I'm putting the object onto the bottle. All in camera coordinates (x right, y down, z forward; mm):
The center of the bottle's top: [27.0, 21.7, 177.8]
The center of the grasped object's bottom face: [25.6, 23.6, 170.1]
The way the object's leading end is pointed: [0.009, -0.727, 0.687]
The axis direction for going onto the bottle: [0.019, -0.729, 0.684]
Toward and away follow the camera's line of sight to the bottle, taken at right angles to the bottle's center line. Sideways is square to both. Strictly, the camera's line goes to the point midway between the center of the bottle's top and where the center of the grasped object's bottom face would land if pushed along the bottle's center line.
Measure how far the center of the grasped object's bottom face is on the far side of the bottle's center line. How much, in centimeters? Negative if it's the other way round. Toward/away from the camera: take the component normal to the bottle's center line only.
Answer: -0.44

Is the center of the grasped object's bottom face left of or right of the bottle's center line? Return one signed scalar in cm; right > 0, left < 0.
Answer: -0.05

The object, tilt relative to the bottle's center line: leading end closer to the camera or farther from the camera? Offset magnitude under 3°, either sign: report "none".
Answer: none

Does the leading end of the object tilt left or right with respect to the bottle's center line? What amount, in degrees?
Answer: 1° left
